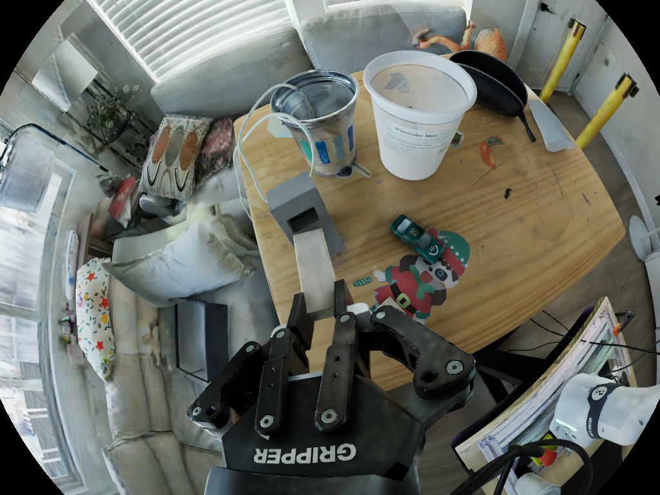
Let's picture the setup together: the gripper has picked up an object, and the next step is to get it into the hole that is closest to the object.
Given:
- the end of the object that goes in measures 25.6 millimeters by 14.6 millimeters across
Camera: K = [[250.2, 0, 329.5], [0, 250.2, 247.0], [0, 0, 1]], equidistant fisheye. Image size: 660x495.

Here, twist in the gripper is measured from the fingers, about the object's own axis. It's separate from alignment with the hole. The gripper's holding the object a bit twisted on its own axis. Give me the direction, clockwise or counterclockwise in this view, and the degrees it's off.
Clockwise, 11°
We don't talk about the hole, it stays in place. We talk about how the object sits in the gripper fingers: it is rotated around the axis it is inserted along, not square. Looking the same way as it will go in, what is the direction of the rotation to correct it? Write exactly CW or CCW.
CCW
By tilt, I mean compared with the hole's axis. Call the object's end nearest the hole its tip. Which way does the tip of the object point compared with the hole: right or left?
Right
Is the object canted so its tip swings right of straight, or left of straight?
Right
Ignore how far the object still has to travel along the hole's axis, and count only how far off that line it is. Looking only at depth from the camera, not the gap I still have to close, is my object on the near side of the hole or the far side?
It's on the far side.
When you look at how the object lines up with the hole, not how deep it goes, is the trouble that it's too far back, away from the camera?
Yes
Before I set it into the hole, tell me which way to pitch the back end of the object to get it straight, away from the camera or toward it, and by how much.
Toward the camera by 7°
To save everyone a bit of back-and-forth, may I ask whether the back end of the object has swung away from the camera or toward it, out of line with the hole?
Away
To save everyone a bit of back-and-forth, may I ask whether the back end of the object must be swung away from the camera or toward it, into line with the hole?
Toward
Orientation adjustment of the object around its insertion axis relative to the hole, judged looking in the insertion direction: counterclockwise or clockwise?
counterclockwise
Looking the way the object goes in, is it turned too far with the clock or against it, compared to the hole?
With it
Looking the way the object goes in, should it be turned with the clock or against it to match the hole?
Against it
